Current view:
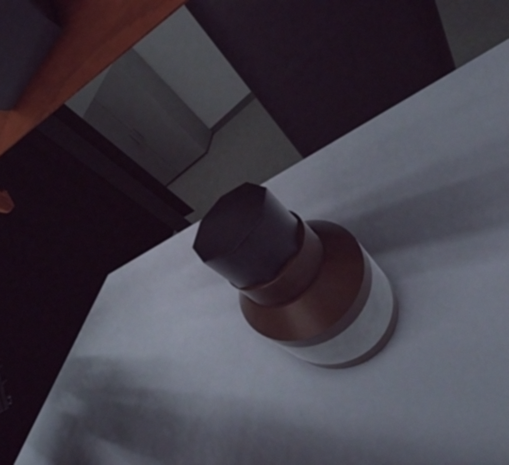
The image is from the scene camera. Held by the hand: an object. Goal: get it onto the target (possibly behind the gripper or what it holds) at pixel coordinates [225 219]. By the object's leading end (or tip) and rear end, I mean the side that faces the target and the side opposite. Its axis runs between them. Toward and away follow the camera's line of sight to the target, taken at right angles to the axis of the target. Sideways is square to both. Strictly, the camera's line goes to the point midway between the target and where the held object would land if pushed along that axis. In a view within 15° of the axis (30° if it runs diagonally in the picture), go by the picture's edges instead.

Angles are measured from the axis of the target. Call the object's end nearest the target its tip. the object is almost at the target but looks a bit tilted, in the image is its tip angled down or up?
its tip is angled down.
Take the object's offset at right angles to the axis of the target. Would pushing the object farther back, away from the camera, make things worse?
No
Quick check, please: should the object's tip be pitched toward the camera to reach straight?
Yes
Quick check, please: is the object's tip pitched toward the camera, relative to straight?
No
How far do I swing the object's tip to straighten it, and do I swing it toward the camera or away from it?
14°, toward the camera
